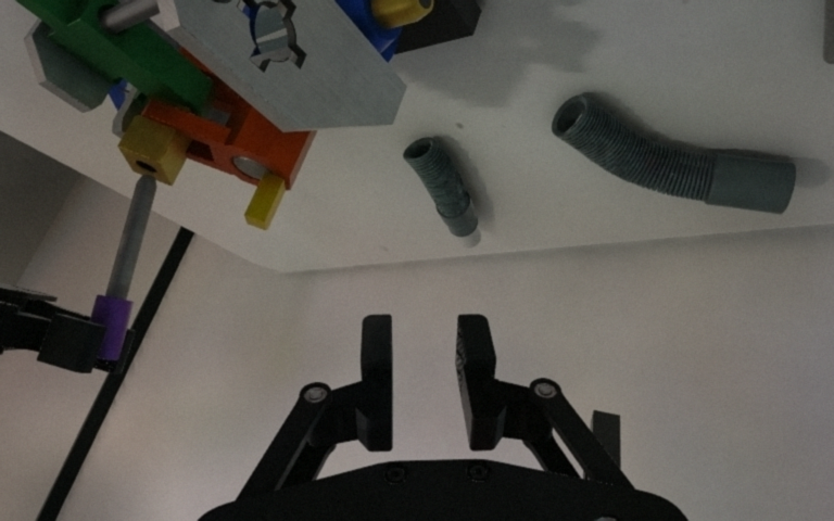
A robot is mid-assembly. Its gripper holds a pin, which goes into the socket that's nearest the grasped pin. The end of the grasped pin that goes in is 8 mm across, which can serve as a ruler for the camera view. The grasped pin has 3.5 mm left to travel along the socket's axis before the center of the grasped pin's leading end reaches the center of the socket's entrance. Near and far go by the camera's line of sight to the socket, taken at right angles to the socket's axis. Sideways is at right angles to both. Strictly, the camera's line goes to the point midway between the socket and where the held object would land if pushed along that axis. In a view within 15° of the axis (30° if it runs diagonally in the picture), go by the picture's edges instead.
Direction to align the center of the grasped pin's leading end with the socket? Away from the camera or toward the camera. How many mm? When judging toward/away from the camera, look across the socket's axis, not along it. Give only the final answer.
away, 2.1 mm
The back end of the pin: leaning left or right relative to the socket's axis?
right
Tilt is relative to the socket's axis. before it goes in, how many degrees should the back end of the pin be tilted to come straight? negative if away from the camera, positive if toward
+5°
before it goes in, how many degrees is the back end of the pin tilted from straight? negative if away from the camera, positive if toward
-5°
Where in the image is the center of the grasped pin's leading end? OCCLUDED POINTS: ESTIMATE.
(149, 176)
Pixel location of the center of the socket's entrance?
(145, 167)
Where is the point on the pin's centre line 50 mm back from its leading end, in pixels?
(117, 292)
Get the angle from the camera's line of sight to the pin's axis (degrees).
78°
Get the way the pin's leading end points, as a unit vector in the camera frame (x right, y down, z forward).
[0.18, -0.97, 0.18]
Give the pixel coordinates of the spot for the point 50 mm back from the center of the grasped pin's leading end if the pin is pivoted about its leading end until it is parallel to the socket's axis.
(91, 284)
